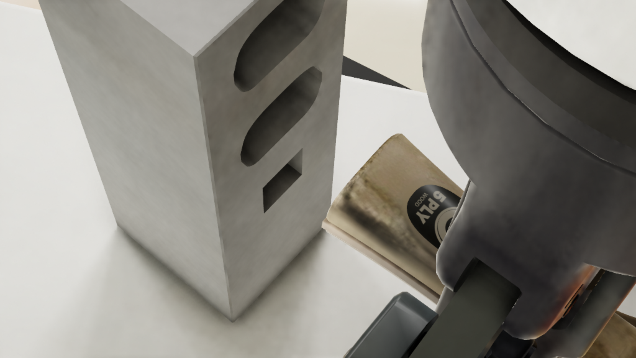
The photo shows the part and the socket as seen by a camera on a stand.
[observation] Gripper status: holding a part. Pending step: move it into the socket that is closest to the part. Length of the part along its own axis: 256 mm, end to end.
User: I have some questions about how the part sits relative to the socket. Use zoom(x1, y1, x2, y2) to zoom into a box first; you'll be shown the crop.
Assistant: zoom(190, 20, 450, 280)
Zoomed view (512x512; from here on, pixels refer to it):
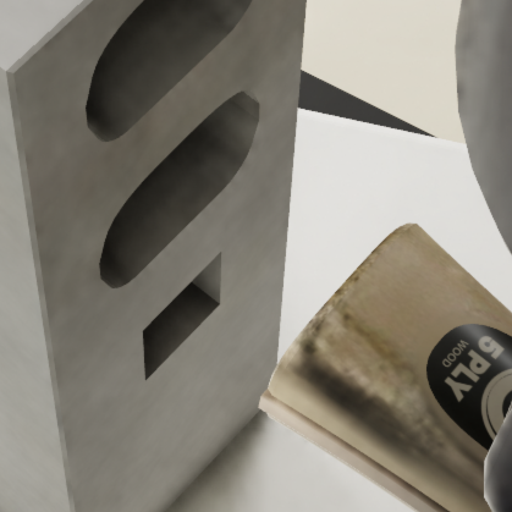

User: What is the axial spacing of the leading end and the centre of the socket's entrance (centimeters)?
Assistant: 2.87

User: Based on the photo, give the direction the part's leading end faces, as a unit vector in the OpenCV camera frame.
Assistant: [-0.76, -0.62, 0.21]

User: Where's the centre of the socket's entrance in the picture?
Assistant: (181, 190)

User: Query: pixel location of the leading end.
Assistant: (333, 312)

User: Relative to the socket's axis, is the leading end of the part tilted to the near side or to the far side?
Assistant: Near side

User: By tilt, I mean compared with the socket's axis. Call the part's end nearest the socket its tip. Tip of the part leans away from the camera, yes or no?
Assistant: No

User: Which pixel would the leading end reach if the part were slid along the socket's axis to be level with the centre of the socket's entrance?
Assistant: (177, 193)

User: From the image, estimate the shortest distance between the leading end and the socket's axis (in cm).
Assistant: 0.08

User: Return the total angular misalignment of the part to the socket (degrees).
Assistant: 4.2
